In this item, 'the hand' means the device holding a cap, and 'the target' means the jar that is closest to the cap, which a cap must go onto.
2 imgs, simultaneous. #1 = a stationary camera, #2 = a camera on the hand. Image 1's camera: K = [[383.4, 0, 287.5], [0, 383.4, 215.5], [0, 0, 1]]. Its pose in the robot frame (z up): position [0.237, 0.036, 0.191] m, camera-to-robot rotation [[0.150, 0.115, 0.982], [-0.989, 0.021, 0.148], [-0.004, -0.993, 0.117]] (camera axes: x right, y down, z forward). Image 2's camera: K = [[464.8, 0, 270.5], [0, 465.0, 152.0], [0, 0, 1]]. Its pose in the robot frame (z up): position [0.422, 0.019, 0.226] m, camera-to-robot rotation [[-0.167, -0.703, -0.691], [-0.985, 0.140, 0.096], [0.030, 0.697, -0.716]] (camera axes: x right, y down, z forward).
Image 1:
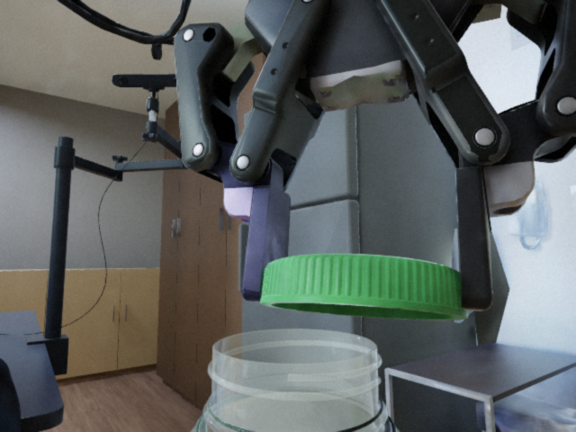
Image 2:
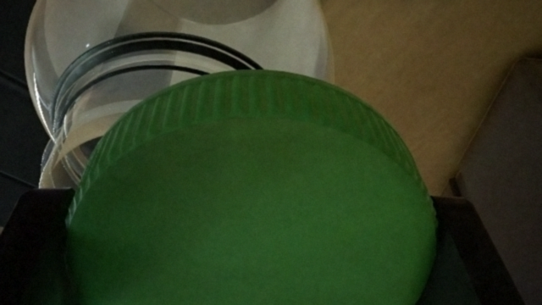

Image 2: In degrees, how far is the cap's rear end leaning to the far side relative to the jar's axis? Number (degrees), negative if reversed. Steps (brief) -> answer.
If it were straight, the cap would be seen about 53° from end-on
It's seen about 42° from end-on
Its rear end leans 53 - 42 = 11° to the near side, so its leading end points to the far side
So: -11
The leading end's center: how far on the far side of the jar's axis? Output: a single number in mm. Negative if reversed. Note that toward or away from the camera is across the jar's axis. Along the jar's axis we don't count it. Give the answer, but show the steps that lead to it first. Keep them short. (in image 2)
Image 2: leading end at [253, 225], jar at [164, 214]
Image 1: leading end at [358, 312], jar at [294, 342]
Let g be the gap along the axis, d the offset away from image 2's camera, and s the offset to the right in image 2
s ≈ 16.8 mm
In image 2 it looks -0.2 mm out along the axis: 0.79 g + 0.61 d - 0.07 s = -0.2
In image 1 it looks 8.7 mm out along the axis: 0.98 g - 0.18 d - 0.09 s = 8.7
Solving: g = 8.7 mm, d = -9.6 mm
So: -9.6
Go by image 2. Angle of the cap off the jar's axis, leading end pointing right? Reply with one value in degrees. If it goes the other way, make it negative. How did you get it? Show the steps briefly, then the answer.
Leading end at [253, 225]
10 mm back along its center line: [254, 267]
If it were straight, that would be at [253, 274]
The difference has a component of 0.2 px left
At about 6.16 px/mm, that's 0.2 / 6.16 = 0.0 mm
Its rear end leans asin(0.0 / 10) = 0° that way
So: 0
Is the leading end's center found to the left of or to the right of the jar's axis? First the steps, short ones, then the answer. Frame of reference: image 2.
Leading end at [253, 225], jar at [164, 214]
Gap along the axis ≈ 8.6 mm
Pushed straight on, it lands at [253, 188]
Its miss has a component of 86.1 px right
Scale that way ≈ 5.14 px/mm
Offset = 86.1 / 5.14 = 16.8 mm
So: Right
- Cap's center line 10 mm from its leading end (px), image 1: [359, 278]
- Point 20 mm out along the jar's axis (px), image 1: [294, 274]
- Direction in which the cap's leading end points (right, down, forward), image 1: [-0.08, 0.96, -0.28]
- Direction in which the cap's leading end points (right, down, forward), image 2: [-0.05, -0.55, 0.83]
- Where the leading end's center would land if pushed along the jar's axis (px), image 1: [359, 341]
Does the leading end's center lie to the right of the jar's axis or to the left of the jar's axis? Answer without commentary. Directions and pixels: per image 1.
Right
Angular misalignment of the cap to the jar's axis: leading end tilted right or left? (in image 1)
Left
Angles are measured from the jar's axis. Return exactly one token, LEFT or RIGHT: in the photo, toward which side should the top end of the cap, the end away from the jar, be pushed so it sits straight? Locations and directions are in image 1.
LEFT
